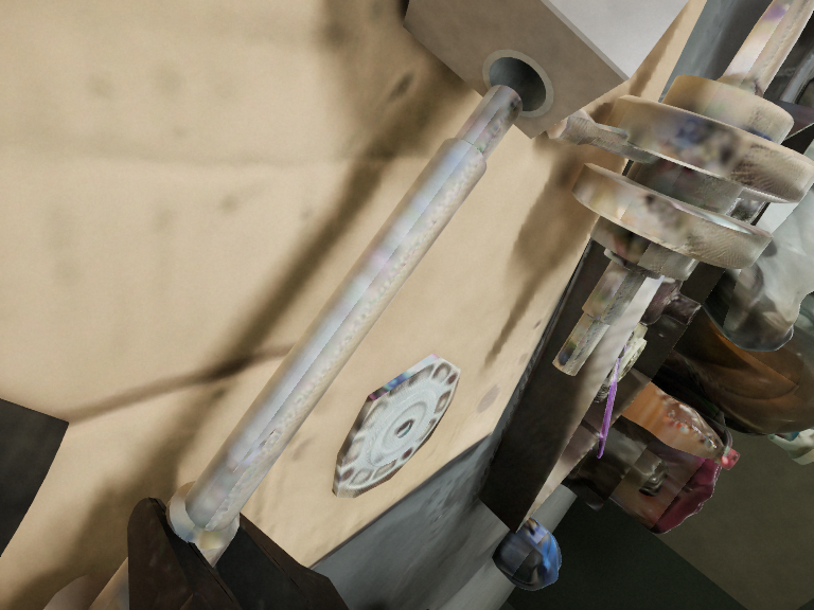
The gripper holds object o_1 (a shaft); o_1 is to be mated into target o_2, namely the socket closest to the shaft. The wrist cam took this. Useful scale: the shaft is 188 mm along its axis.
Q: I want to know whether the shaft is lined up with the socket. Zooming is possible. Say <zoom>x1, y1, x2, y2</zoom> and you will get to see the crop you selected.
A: <zoom>310, 0, 650, 340</zoom>
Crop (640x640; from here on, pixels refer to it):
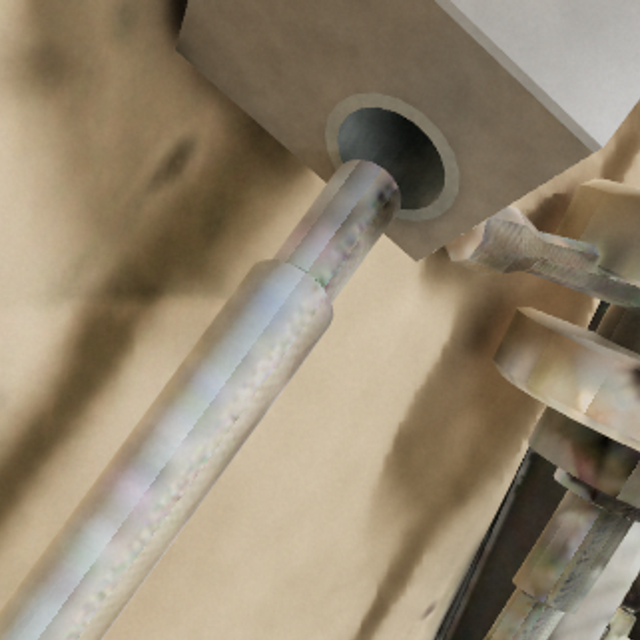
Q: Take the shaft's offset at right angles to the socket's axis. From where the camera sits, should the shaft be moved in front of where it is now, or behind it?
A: in front
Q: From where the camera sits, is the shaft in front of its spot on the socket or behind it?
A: behind
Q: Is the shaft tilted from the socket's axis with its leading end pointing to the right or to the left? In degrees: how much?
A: Left, 1 degree
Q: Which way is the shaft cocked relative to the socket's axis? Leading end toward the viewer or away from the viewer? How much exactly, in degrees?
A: Away, 1 degree
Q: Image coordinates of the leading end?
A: (367, 190)
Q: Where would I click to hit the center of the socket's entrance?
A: (389, 162)
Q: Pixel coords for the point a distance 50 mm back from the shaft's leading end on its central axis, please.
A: (130, 519)
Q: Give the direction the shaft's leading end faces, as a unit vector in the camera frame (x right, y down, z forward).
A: [0.58, -0.81, 0.02]
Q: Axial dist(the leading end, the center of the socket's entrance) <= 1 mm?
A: Yes
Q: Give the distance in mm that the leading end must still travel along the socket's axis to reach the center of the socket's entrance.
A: 0.8 mm
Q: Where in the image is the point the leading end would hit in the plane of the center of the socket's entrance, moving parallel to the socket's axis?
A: (371, 185)
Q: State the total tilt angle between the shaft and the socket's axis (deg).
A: 2 degrees
